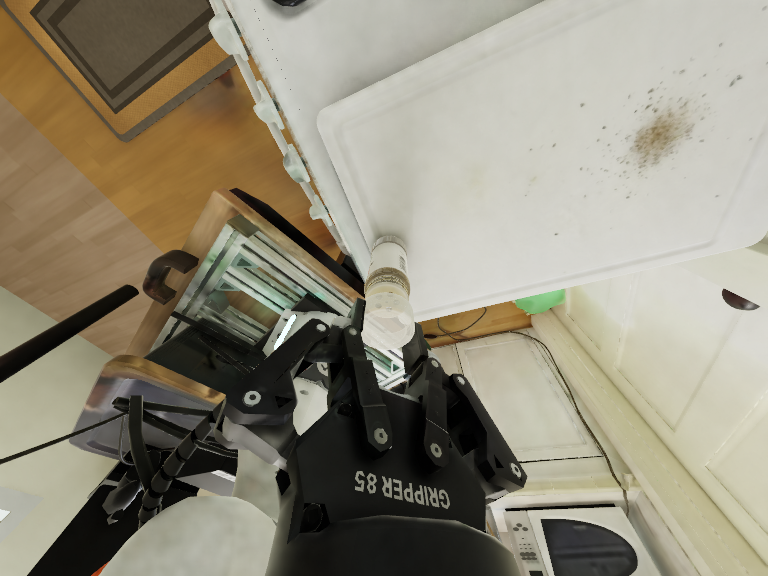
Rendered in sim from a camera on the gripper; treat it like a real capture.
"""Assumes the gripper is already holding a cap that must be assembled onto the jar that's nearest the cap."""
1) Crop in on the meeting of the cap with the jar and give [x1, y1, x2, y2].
[340, 260, 440, 360]
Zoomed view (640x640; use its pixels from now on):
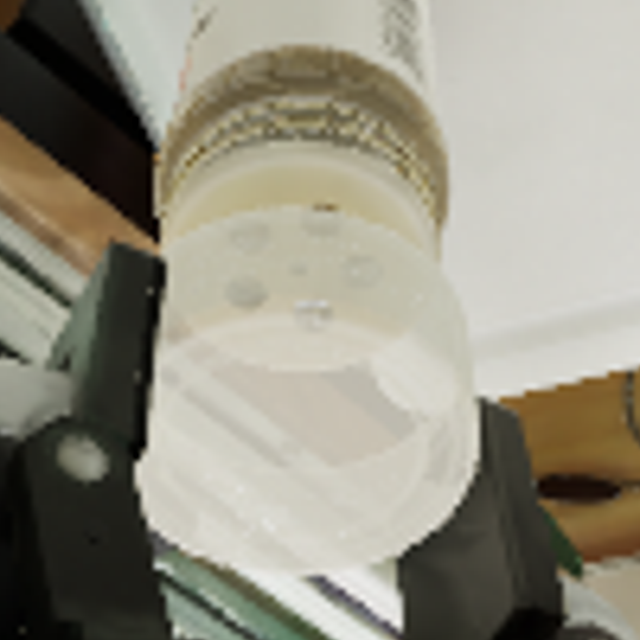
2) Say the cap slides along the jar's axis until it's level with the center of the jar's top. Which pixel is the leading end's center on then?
(298, 241)
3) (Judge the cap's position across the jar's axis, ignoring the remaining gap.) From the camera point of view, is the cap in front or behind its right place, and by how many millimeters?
In front, 5.1 mm
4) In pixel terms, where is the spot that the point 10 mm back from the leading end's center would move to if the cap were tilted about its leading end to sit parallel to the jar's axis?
(291, 405)
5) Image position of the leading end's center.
(294, 349)
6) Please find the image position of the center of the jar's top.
(298, 270)
